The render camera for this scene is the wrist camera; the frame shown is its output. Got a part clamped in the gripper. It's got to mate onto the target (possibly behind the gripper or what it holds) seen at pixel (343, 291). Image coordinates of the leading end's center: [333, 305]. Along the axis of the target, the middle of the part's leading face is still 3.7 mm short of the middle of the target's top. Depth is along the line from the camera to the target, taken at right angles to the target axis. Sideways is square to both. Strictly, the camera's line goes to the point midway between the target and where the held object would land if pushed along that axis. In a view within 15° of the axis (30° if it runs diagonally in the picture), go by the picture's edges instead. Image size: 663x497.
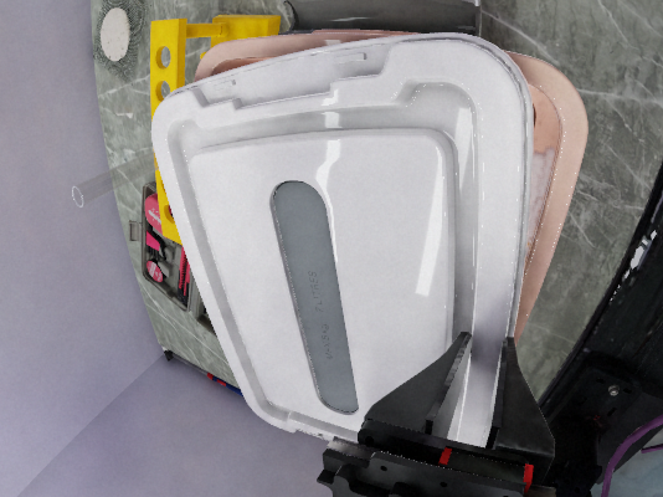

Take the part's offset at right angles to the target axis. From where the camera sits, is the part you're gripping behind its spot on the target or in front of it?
Behind
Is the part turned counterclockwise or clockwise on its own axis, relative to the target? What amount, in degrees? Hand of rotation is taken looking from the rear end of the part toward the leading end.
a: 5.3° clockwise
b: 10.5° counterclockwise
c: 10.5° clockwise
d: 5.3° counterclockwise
b
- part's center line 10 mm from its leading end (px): [326, 314]
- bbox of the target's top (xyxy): [189, 45, 603, 466]
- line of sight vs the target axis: 43.1°
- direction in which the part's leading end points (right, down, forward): [0.44, -0.54, 0.72]
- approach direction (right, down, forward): [0.43, -0.54, 0.72]
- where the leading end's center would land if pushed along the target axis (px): [336, 302]
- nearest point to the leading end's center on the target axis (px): [341, 294]
